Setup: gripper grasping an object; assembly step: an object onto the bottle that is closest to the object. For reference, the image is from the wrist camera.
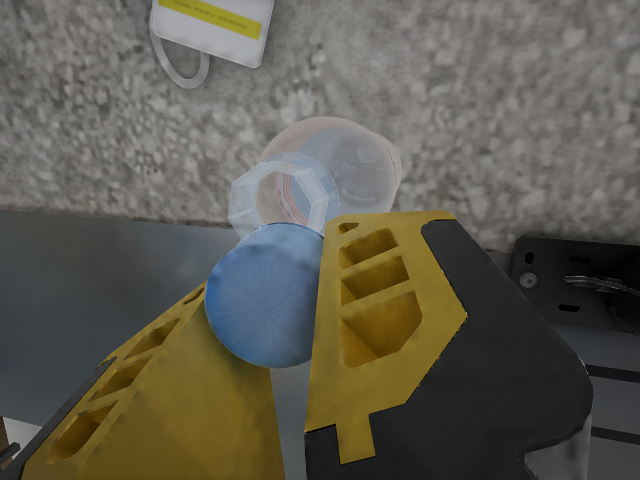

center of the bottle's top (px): (270, 211)
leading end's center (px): (288, 278)
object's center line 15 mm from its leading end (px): (272, 304)
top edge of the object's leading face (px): (285, 220)
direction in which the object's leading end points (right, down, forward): [0.16, -0.29, 0.94]
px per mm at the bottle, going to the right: 3.4
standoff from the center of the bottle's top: 4 mm
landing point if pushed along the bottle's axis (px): (292, 273)
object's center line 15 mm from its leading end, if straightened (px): (267, 300)
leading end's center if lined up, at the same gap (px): (264, 213)
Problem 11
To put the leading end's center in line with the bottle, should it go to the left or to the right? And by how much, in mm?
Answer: left, 6 mm
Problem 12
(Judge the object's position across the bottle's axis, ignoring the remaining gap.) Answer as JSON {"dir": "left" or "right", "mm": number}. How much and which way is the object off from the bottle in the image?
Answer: {"dir": "right", "mm": 6}
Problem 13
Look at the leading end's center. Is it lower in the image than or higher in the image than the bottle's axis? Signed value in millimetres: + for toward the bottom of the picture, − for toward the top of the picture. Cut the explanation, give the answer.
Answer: 18
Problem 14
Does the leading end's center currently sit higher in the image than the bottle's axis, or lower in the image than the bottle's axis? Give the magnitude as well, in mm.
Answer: lower, 18 mm
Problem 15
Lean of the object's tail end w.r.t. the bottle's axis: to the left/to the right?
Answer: right
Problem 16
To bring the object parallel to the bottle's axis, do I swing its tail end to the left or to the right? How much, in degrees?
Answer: left, 4°
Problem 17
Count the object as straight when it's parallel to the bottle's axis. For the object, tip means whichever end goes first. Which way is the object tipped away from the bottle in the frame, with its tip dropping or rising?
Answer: rising
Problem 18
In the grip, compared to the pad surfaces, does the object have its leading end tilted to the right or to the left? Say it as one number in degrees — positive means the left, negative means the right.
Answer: 0
